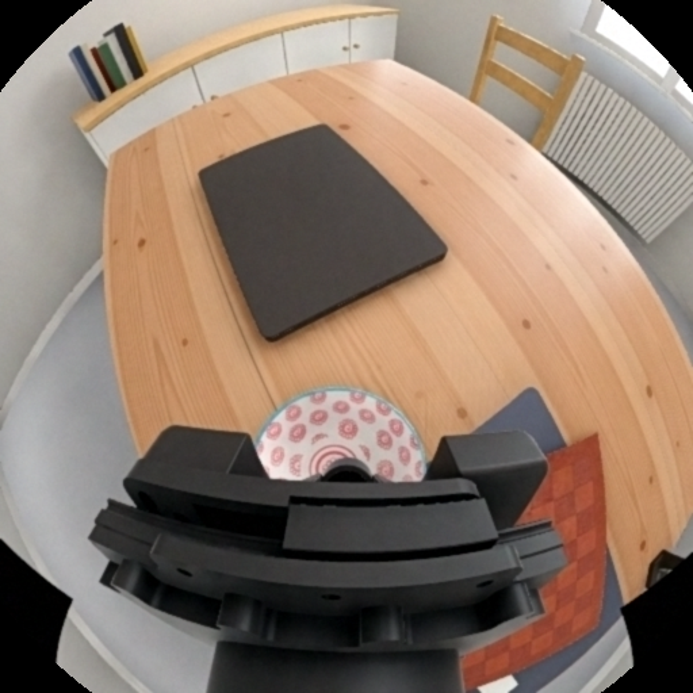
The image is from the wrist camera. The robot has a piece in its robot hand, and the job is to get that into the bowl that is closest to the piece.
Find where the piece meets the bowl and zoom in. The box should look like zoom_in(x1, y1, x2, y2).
zoom_in(170, 320, 510, 660)
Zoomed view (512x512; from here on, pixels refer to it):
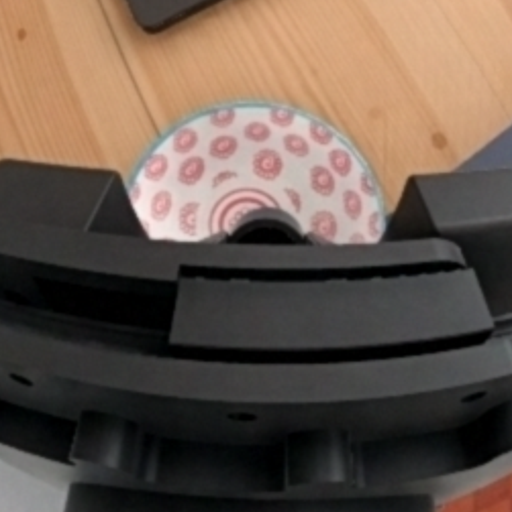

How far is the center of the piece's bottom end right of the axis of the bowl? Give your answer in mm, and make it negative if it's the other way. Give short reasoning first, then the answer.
Leading end at [267, 241], bowl at [250, 234]
Gap along the axis ≈ 21.9 mm
Pushed straight in, it lands at [267, 235]
Its miss has a component of 16.9 px right
Scale that way ≈ 2.3 px/mm
Offset = 16.9 / 2.3 = 7.3 mm
Answer: 7.3

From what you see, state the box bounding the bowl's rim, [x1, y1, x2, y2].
[125, 108, 379, 352]

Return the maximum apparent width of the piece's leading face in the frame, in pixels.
74 px

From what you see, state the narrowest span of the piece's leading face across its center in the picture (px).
69 px

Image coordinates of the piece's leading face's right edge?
[304, 241]

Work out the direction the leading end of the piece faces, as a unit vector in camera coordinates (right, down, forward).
[0.02, 0.20, 0.98]

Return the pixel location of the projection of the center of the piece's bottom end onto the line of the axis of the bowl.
[248, 240]
